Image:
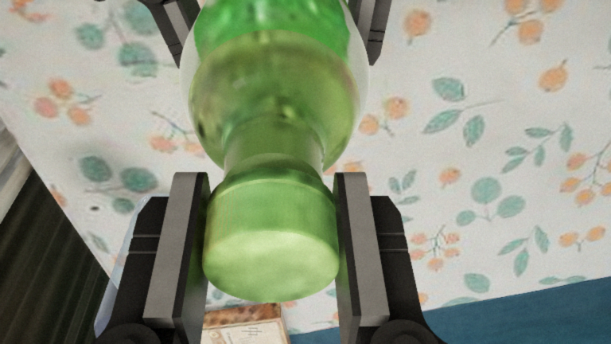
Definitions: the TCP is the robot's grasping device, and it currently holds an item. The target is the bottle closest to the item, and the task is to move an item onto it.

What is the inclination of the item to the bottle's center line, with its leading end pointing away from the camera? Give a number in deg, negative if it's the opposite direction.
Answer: -11
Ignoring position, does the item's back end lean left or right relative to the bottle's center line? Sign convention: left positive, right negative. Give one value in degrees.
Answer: -1
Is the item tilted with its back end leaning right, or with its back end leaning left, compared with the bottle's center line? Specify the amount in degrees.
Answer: Right, 1 degree
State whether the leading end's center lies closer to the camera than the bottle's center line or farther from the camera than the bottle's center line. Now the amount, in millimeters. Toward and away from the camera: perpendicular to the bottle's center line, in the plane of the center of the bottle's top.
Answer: 0 mm
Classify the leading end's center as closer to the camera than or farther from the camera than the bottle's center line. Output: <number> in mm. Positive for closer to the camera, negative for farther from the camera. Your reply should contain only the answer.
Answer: 0
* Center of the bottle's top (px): (273, 195)
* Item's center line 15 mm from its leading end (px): (271, 264)
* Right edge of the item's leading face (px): (336, 210)
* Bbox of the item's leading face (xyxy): [207, 166, 336, 245]
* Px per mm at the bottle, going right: 4.1
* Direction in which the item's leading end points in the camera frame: [-0.03, -0.74, 0.67]
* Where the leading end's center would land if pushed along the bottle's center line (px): (272, 196)
